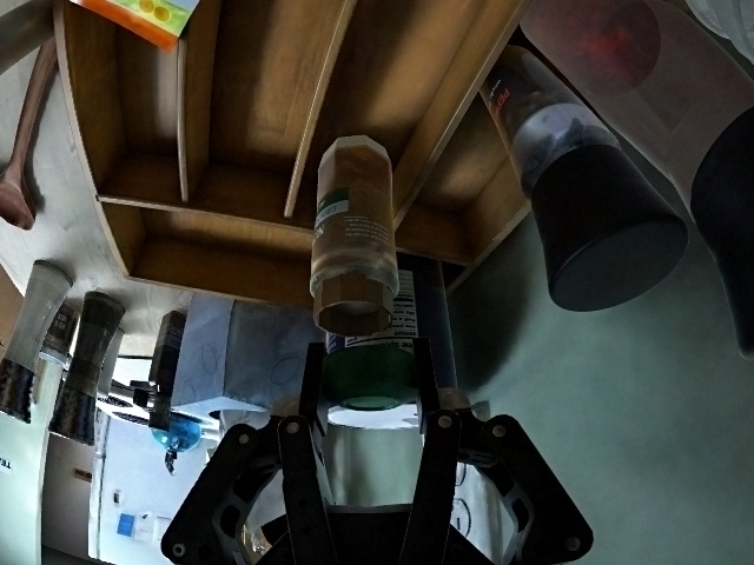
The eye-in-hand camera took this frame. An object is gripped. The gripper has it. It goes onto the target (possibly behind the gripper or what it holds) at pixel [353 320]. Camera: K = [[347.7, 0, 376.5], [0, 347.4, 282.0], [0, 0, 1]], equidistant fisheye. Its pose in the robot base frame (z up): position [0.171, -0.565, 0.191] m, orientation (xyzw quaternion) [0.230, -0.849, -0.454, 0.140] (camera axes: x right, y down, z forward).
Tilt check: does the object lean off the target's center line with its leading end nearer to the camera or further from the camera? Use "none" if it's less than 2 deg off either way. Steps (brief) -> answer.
If it were straight, the object would be seen about 70° from end-on
It's seen about 69° from end-on
Its back end leans 70 - 69 = 1° nearer to the camera, so its leading end points further from the camera
So: none

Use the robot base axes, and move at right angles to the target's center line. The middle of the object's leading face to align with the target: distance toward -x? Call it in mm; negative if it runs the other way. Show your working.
Move to the right ≈ -7.1 mm, along [-0.87, -0.49, 0.00]
Move further from the camera ≈ -8.3 mm, along [-0.49, 0.87, 0.00]
x: -7.1 × -0.87 + -8.3 × -0.49 = 10.2 mm
So: -10.2

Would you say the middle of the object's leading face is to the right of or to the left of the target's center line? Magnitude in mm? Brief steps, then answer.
Leading end at [369, 363], target at [353, 320]
Gap along the axis ≈ 16.7 mm
Pushed straight on, it lands at [369, 329]
Its miss has a component of 15.9 px to the right
Scale that way ≈ 2.25 px/mm
Offset = 15.9 / 2.25 = 7.1 mm
So: Right, 7.1 mm

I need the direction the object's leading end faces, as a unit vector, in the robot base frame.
[-0.01, 0.02, -1.00]

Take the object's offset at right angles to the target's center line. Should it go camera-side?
Yes.

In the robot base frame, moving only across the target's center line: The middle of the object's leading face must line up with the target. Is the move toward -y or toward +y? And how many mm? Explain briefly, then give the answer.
Move to the right ≈ -7.1 mm, along [-0.87, -0.49, 0.00]
Move further from the camera ≈ -8.3 mm, along [-0.49, 0.87, 0.00]
y: -7.1 × -0.49 + -8.3 × 0.87 = -3.7 mm
So: -y, 3.7 mm

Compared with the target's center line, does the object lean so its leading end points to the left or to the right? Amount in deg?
0 deg
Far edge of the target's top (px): [354, 337]
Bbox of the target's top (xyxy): [313, 300, 393, 337]
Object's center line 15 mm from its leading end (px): [370, 396]
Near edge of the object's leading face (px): [370, 344]
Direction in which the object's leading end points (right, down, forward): [-0.02, -0.82, 0.57]
